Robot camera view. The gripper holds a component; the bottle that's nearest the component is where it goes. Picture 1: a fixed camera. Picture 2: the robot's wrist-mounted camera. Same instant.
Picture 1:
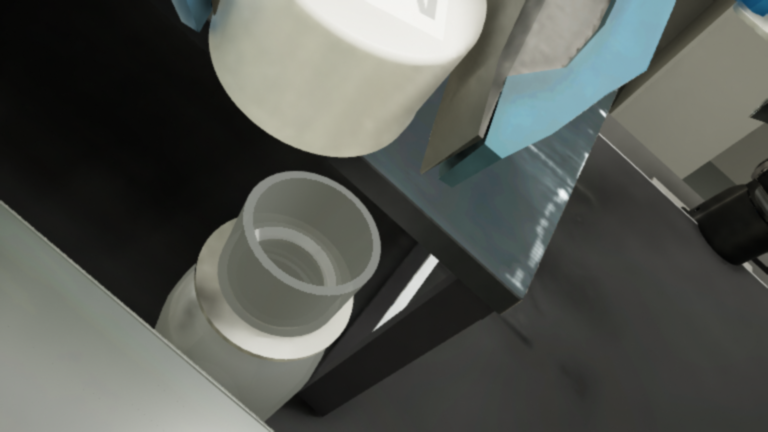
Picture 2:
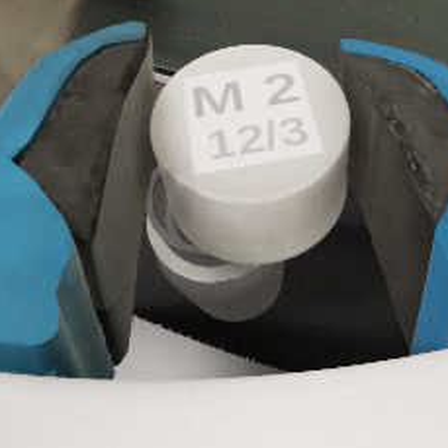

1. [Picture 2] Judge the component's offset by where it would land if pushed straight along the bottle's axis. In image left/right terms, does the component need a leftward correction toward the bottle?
Yes

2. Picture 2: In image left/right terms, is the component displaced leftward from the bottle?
No

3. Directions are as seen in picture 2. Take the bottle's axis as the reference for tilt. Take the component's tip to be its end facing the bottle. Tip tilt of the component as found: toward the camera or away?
As found, the tip is tilted 13° toward the camera.

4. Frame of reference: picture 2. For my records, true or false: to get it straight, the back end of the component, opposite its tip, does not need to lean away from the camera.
True

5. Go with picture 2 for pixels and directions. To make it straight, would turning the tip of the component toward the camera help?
No

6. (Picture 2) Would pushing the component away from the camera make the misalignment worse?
No
